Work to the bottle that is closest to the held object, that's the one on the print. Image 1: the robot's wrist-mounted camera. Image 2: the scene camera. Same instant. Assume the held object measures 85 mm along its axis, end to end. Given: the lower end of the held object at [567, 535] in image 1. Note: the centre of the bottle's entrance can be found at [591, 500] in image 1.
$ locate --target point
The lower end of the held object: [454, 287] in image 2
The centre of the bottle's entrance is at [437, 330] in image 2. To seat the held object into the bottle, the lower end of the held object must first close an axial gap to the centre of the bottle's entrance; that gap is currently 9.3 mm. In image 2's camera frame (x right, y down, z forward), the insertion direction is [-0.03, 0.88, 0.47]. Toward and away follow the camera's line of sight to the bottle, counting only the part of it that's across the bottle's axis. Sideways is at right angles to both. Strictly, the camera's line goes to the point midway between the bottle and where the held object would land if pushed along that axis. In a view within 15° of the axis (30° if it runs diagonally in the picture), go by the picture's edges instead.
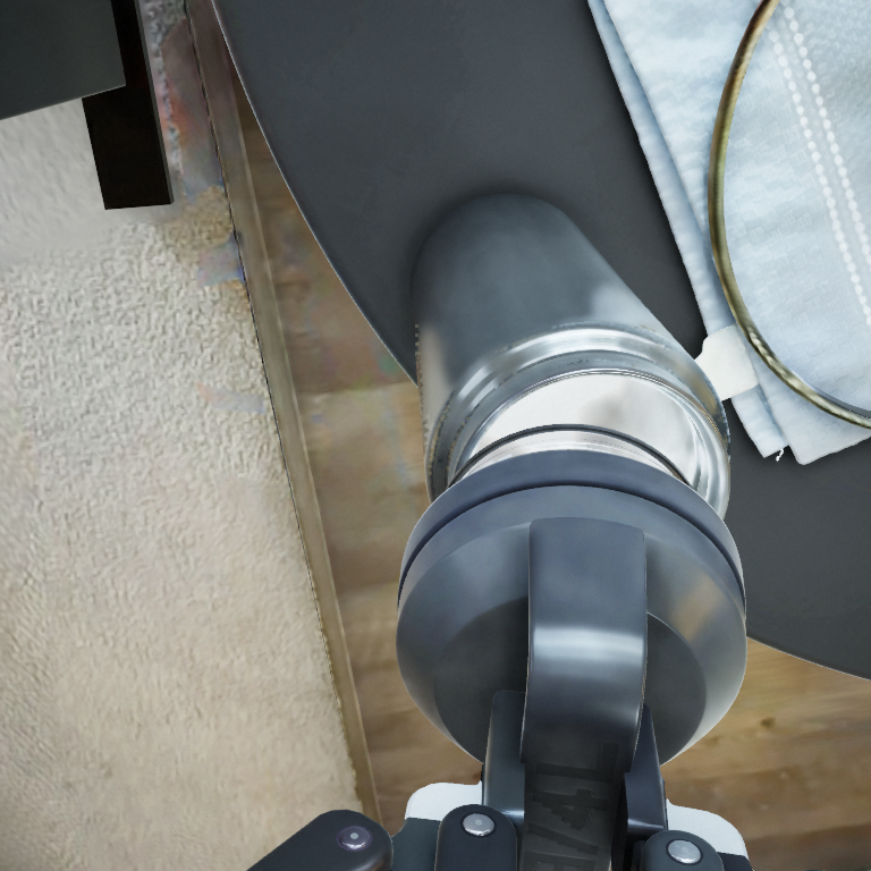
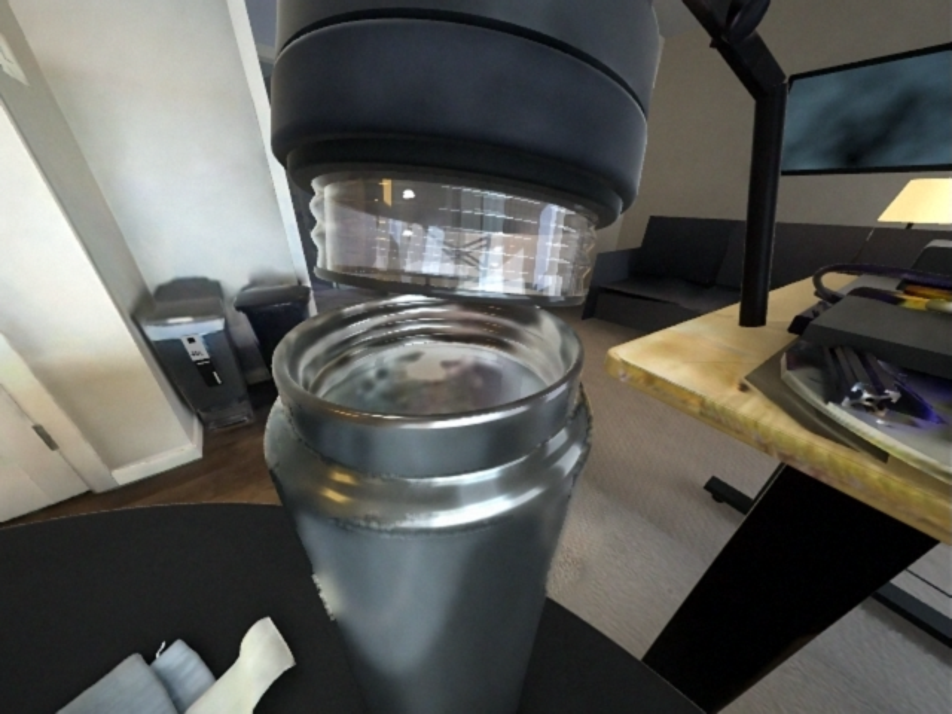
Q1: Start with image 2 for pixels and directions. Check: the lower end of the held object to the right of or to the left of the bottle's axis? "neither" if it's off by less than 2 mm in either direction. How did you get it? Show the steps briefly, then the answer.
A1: Leading end at [454, 287], bottle at [437, 330]
Gap along the axis ≈ 9.3 mm
Pushed straight in, it lands at [455, 319]
Its miss has a component of 17.4 px to the right
Scale that way ≈ 3.66 px/mm
Offset = 17.4 / 3.66 = 4.8 mm
Answer: Right
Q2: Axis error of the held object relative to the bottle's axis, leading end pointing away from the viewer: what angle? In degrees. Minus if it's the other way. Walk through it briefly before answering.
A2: If it were straight, the held object would be seen about 75° from end-on
It's seen about 86° from end-on
Its tail end leans 86 - 75 = 11° away from the viewer, so its leading end points toward the viewer
Answer: -11
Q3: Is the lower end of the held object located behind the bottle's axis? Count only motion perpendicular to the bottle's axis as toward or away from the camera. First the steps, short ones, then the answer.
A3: Image 2: leading end at [454, 287], bottle at [437, 330]
Image 1: leading end at [567, 535], bottle at [591, 500]
Let g be the gap along the axis, d the offset away from image 2's camera, and s the offset to the right in image 2
s ≈ 4.8 mm
In image 2 it looks 11.5 mm out along the axis: 0.92 g + 0.38 d - 0.01 s = 11.5
In image 1 it looks -9.1 mm across the axis (right is positive): -0.76 d - 0.65 s = -9.1
Solving: g = 9.3 mm, d = 7.9 mm
Answer: Yes
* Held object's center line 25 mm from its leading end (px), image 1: [567, 599]
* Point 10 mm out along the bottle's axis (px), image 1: [599, 518]
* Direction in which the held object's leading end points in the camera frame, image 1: [0.12, -0.51, 0.85]
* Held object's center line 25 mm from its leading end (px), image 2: [464, 184]
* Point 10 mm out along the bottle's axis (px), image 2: [436, 292]
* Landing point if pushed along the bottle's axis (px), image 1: [561, 517]
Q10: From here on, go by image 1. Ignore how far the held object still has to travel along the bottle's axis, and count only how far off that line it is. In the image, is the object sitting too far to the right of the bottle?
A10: No
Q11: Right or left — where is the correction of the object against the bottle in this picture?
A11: Right
